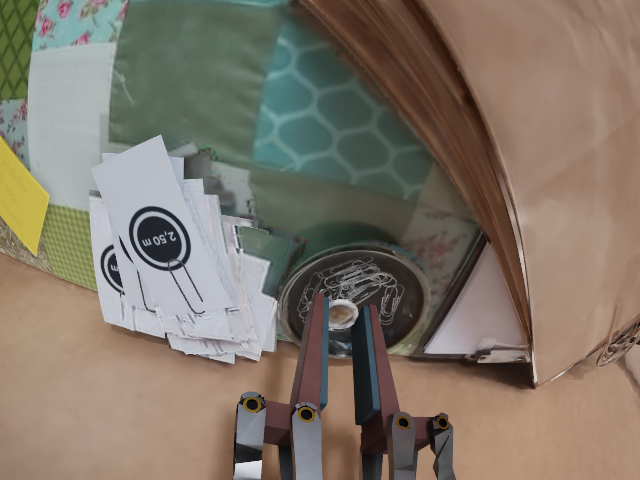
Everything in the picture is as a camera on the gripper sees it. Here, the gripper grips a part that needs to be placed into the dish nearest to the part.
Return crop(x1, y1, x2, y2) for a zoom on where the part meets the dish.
crop(180, 160, 470, 450)
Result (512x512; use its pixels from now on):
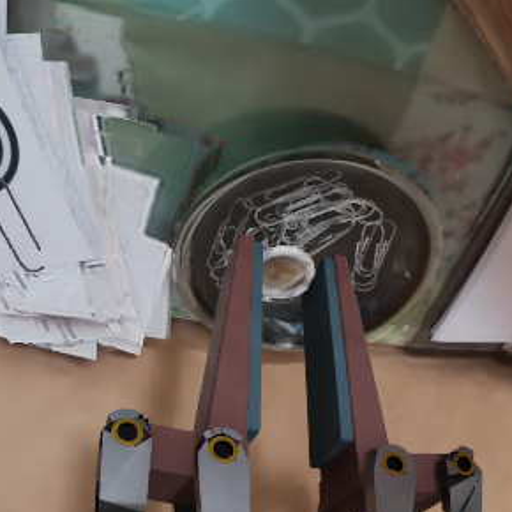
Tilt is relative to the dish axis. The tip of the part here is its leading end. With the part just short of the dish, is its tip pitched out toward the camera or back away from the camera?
Back away from the camera
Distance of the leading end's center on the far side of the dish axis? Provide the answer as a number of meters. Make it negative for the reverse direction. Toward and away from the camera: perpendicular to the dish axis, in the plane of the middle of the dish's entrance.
-0.010
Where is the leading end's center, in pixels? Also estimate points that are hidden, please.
(282, 271)
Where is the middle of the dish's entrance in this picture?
(310, 271)
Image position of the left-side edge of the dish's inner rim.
(181, 285)
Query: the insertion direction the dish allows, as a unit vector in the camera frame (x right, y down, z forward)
[-0.01, -0.51, 0.86]
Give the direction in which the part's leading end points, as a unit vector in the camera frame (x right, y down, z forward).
[0.01, -0.45, 0.89]
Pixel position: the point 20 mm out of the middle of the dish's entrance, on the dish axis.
(317, 317)
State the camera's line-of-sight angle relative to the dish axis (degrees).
46
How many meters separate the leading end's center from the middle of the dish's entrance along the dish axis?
0.008 m
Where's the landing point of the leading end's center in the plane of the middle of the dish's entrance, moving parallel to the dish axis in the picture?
(280, 252)
